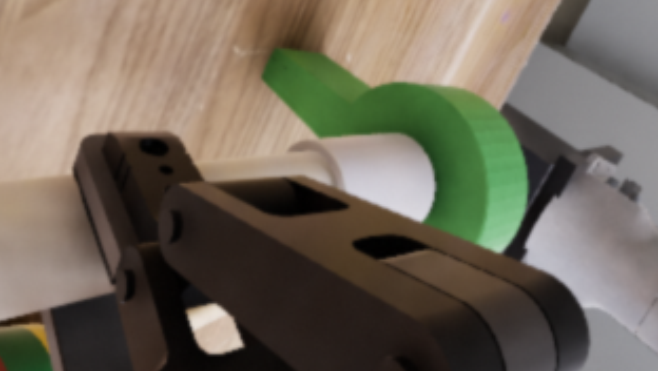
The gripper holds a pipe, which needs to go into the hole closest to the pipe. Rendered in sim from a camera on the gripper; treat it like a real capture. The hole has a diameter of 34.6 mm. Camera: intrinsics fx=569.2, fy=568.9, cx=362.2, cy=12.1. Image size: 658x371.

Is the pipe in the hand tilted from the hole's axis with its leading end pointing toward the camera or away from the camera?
toward

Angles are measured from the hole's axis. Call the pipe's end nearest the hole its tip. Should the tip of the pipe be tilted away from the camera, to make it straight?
Yes

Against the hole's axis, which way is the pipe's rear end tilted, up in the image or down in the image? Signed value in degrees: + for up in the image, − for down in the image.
-1

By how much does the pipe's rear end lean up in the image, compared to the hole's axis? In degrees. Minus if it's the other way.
-1

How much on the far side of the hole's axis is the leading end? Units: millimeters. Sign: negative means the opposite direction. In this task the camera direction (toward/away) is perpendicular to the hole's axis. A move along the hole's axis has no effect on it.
-4.6

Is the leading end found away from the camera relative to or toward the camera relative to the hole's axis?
toward

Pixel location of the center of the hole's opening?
x=397, y=181

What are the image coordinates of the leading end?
x=397, y=180

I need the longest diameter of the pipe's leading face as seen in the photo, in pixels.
97 px

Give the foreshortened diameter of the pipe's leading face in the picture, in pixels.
71 px

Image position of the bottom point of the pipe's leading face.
x=405, y=229

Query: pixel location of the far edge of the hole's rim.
x=361, y=187

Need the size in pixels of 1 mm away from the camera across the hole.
2.2

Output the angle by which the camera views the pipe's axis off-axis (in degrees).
40°

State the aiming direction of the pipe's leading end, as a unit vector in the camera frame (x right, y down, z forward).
[0.68, 0.10, 0.72]

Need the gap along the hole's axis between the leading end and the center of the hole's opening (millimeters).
5.8 mm

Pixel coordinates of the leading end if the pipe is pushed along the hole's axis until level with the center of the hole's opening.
x=406, y=178
